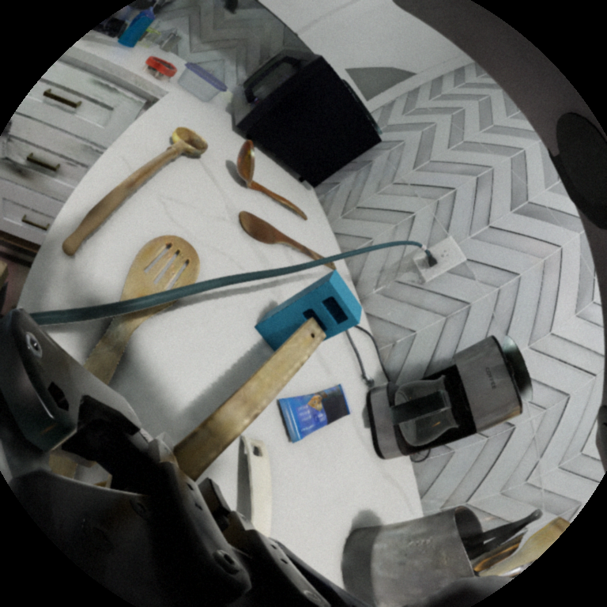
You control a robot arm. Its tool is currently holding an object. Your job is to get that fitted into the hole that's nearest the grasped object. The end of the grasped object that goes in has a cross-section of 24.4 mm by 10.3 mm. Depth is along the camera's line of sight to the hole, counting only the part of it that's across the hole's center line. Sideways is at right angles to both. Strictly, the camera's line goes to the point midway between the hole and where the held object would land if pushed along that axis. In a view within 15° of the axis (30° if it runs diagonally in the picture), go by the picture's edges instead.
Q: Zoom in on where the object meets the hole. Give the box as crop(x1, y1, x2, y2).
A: crop(250, 280, 370, 400)
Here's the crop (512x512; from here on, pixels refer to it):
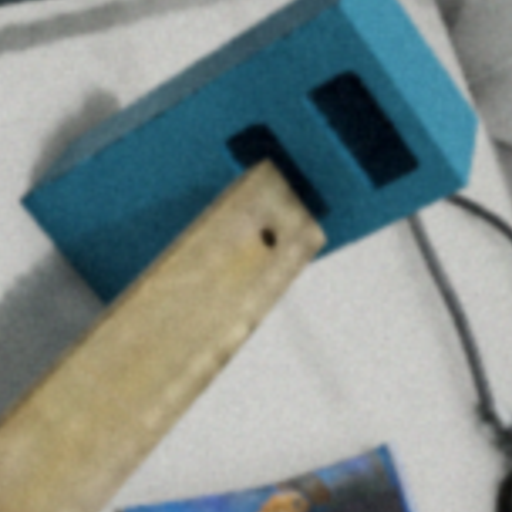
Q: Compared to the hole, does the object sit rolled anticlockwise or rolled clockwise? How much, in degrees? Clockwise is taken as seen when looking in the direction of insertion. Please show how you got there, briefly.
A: Across its leading end, its midline runs from (255, 164) to (315, 245)
Matched to the hole, that would run from (258, 162) to (312, 246)
So it's rolled about 5° anticlockwise
Answer: 5° anticlockwise
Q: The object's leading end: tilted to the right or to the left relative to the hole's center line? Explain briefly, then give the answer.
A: Leading end at (285, 205)
50 mm back along its center line: (179, 317)
If it were straight, that would be at (224, 335)
The difference has a component of 48.3 px to the left
At about 5.11 px/mm, that's 48.3 / 5.11 = 9.5 mm
Its tail end leans asin(9.5 / 50) = 11° that way, so its leading end points to the right
Answer: right
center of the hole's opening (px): (273, 179)
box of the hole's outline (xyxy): [214, 118, 332, 236]
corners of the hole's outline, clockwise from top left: (214, 146), (262, 118), (332, 212), (284, 236)
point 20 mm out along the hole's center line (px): (251, 223)
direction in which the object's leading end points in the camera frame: [0.46, -0.36, 0.81]
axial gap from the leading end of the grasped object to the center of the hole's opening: 6.3 mm
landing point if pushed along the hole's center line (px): (292, 191)
